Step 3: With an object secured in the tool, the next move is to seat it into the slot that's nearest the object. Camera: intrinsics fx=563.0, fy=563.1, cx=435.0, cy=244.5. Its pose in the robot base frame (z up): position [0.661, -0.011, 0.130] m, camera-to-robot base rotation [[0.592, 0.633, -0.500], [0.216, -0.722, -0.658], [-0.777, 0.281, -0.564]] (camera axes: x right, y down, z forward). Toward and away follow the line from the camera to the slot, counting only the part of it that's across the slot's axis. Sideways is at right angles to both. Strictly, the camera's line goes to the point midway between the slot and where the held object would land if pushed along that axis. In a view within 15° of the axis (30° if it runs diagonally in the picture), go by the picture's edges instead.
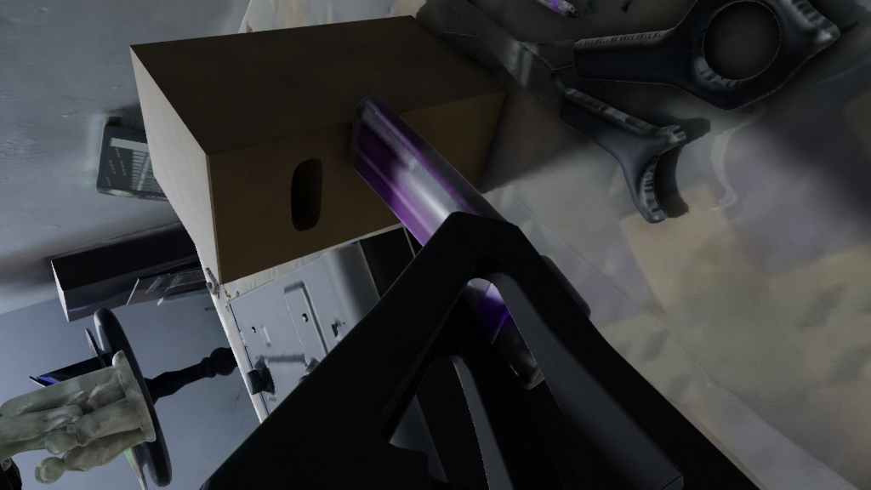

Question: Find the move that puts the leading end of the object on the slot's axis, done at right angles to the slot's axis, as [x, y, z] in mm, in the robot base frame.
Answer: [0.0, -18.6, 13.8]
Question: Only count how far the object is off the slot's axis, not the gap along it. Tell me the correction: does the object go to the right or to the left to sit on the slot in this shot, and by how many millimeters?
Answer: To the left, 22.3 millimeters
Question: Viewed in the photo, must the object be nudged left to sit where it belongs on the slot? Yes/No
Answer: Yes
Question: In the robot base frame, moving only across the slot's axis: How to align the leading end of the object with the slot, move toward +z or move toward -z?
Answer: +z
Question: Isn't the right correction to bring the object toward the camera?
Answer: No
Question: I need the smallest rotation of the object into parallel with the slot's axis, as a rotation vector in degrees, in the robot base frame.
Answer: [0, -1, 4]
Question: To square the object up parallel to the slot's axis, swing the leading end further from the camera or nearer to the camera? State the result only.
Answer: Further
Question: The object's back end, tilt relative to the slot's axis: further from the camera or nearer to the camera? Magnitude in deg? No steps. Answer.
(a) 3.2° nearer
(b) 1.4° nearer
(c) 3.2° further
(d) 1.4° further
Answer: c
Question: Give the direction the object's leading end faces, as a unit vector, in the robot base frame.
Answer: [-1.00, 0.06, 0.01]
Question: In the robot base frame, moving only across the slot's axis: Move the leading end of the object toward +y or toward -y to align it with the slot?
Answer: -y
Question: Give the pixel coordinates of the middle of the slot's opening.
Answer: [306, 197]
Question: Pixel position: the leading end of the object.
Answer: [362, 132]
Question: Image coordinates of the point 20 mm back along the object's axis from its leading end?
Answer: [406, 180]
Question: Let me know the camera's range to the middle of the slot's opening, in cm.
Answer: 15.5 cm
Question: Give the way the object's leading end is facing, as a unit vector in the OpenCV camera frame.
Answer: [-0.59, -0.67, 0.45]
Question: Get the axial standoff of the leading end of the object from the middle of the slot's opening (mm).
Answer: 1.6
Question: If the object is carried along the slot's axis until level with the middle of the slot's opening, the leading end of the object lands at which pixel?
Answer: [359, 129]
